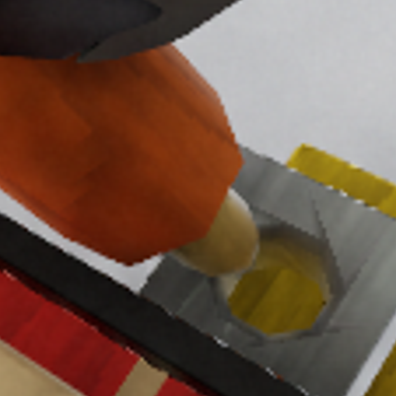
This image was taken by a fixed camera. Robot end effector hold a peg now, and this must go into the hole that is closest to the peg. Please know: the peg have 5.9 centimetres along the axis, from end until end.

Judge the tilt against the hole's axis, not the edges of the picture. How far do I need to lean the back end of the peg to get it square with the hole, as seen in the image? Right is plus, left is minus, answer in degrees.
19°

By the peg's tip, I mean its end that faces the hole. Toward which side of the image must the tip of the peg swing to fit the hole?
Left

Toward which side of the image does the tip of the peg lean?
Right

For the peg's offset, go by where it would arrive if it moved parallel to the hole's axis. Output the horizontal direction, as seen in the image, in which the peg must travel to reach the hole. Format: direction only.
right

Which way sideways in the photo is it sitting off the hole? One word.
left

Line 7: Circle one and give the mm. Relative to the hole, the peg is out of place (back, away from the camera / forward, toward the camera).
Back, away from the camera, 1.7 mm
